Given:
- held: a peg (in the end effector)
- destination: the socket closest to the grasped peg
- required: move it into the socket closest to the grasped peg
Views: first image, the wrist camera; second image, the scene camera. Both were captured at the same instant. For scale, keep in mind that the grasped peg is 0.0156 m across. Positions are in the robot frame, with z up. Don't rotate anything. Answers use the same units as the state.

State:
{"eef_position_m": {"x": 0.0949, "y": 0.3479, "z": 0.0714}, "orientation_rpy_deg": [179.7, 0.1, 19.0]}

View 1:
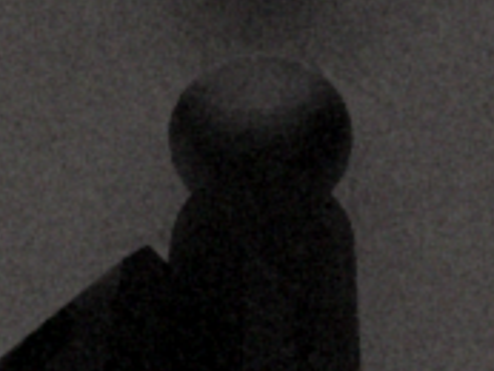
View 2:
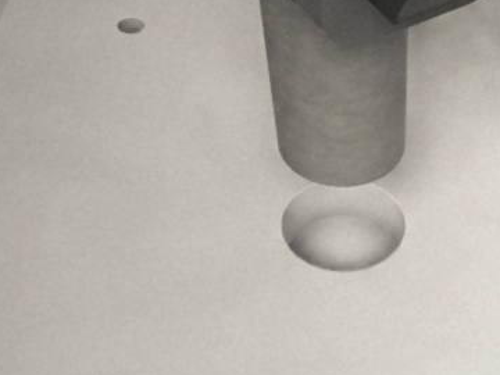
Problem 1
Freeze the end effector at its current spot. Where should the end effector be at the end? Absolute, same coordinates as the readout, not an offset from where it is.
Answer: {"x": 0.0949, "y": 0.3479, "z": 0.0714}
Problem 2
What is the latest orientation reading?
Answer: [179.7, 0.1, 19.0]
